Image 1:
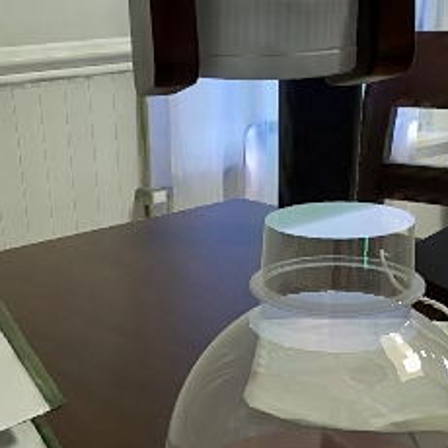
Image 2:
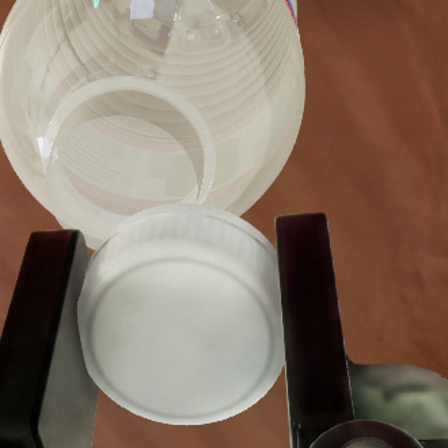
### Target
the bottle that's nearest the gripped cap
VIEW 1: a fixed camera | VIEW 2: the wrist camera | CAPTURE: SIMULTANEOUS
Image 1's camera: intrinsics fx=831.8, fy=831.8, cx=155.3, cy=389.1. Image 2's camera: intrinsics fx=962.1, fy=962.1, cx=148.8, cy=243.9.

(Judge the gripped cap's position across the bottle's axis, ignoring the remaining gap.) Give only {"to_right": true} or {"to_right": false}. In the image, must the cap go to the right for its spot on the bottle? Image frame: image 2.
{"to_right": false}
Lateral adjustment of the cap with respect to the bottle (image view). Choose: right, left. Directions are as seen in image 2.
Left
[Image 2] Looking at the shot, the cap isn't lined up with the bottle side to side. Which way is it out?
Right
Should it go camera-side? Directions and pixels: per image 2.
Yes.
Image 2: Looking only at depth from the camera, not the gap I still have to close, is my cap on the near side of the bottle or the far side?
It's on the far side.
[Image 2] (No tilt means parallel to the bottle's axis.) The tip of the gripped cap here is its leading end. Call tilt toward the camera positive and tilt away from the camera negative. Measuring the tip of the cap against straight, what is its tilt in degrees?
-2°
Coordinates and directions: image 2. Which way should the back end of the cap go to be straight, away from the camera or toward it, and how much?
Away from the camera, 2 degrees.
